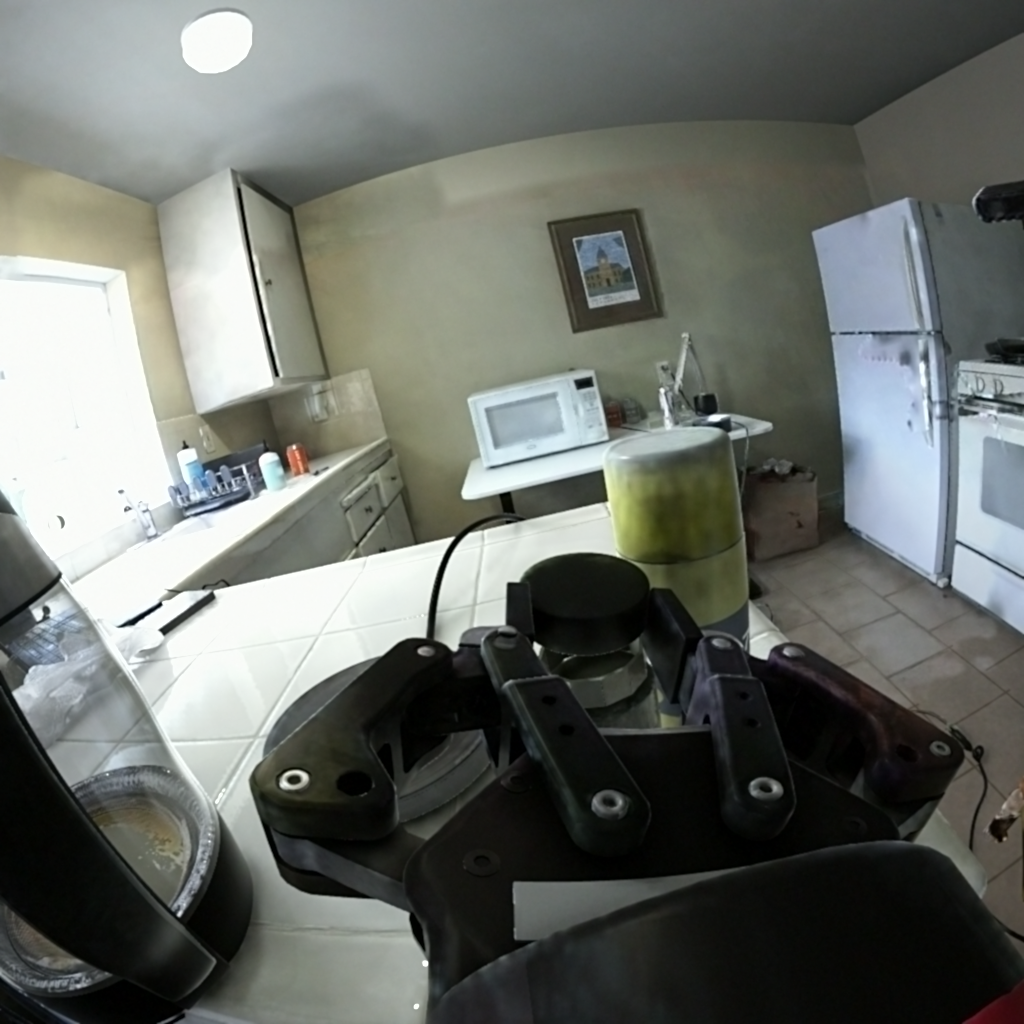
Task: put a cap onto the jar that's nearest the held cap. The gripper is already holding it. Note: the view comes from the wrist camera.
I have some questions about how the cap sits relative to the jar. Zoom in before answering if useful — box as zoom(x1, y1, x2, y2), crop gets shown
zoom(490, 540, 670, 720)
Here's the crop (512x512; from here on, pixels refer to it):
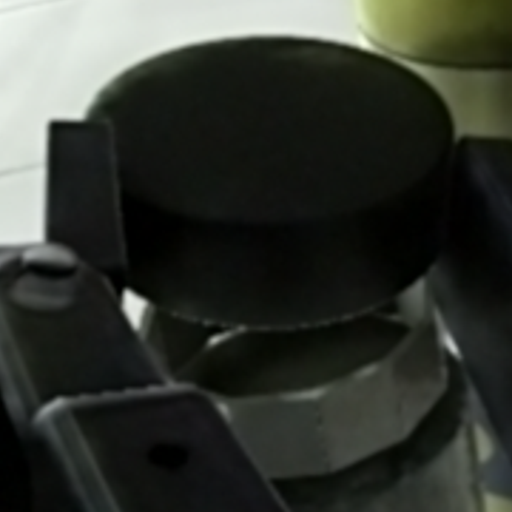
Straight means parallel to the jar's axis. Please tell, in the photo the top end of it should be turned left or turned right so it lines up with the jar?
left
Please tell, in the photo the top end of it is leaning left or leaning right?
right
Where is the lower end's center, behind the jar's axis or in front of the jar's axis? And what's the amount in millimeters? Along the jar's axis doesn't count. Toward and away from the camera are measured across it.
behind, 2 mm
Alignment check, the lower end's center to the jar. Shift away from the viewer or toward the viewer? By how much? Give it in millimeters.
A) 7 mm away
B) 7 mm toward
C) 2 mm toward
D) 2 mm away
C
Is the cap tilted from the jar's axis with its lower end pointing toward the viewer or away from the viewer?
away
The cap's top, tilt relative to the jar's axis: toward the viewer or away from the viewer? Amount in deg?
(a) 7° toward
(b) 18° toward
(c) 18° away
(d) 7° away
a
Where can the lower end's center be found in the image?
x=266, y=219
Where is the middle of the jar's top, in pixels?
x=285, y=311
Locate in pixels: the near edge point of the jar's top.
x=303, y=400
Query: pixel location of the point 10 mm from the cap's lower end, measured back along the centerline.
x=266, y=150
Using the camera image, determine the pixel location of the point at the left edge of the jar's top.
x=132, y=342
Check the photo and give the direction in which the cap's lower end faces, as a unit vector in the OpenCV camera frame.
[0.08, 0.92, 0.39]
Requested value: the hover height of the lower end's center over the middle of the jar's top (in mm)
12 mm
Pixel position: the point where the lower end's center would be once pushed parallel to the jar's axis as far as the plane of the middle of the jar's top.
x=283, y=302
